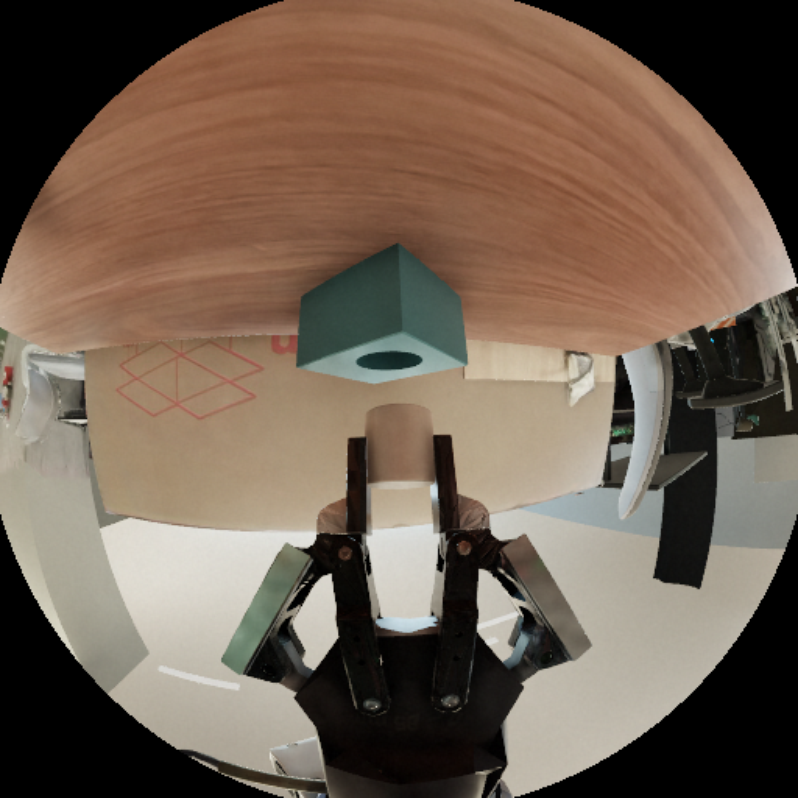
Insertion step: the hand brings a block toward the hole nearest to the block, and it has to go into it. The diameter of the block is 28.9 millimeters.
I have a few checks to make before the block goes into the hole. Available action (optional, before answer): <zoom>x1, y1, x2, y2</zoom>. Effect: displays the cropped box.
<zoom>270, 330, 510, 570</zoom>
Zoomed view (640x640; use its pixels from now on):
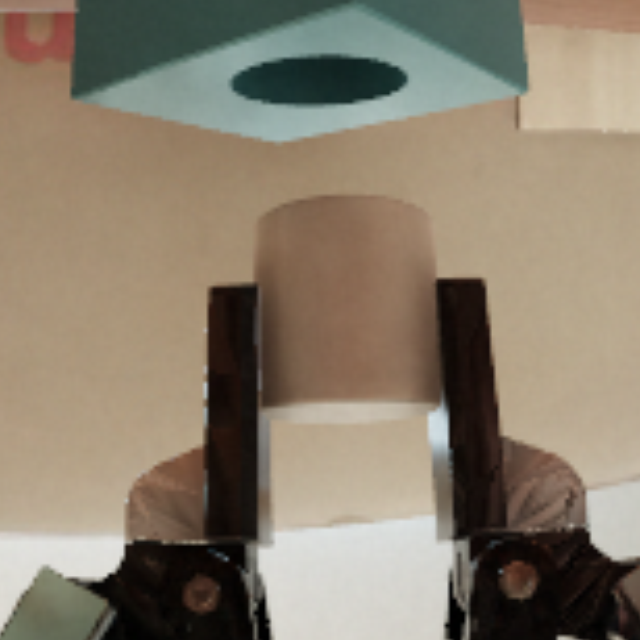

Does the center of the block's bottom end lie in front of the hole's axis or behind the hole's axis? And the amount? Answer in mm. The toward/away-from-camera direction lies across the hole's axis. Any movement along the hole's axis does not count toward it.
Hard to tell from this view: somewhere between 8.0 mm in front and 3.0 mm behind. A closer look or another angle would help.

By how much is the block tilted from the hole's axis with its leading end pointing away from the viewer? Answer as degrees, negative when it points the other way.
15
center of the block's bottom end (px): (343, 227)
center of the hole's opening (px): (319, 83)
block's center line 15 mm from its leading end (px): (347, 319)
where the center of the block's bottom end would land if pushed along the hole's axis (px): (337, 76)
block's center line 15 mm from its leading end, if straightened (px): (347, 322)
